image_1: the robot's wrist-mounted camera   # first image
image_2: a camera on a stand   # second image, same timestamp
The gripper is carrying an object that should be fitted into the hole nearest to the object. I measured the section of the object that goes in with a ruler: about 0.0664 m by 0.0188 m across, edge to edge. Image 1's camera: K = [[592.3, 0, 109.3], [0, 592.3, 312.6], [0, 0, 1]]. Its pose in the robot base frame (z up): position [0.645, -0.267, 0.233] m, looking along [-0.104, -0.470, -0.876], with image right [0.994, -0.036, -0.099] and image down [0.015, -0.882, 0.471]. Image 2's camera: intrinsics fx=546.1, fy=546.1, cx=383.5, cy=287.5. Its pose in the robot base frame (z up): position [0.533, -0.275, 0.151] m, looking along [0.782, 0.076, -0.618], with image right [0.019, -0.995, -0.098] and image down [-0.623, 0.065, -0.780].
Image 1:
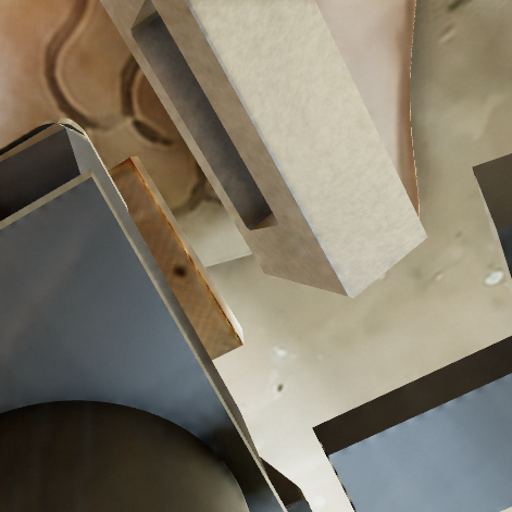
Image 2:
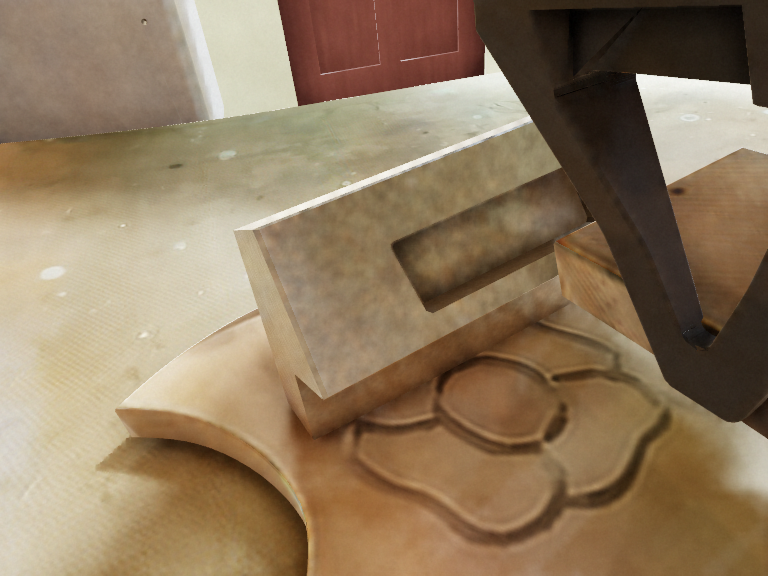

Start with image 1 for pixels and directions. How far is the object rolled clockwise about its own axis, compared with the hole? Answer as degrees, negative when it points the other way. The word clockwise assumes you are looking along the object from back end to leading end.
-1

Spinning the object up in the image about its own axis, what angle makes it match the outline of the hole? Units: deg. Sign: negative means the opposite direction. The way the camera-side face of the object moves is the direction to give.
-1

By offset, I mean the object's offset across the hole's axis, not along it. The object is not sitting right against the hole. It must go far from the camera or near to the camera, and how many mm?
Near to the camera, by 14.8 mm.

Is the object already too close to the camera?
No

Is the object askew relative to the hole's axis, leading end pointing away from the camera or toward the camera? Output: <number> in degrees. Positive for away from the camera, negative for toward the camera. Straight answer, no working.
-23

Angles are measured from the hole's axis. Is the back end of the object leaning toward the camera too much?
No

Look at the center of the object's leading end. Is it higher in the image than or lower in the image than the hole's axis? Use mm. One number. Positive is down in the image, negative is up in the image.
24.5

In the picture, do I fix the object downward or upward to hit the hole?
Fix it upward in the picture.
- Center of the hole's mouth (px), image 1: (205, 128)
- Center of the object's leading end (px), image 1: (192, 251)
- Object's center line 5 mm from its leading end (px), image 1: (177, 259)
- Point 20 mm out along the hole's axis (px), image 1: (145, 173)
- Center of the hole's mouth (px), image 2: (513, 230)
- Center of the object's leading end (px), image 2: (653, 219)
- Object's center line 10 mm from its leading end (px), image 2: (690, 235)
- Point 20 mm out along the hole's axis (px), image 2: (568, 230)
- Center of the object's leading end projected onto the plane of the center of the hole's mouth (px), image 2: (597, 220)
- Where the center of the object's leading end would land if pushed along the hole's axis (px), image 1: (241, 212)

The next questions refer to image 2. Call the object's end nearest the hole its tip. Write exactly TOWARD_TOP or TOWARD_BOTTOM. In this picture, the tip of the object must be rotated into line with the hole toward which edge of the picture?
TOWARD_BOTTOM

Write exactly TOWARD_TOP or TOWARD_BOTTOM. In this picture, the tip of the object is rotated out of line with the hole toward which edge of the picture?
TOWARD_TOP
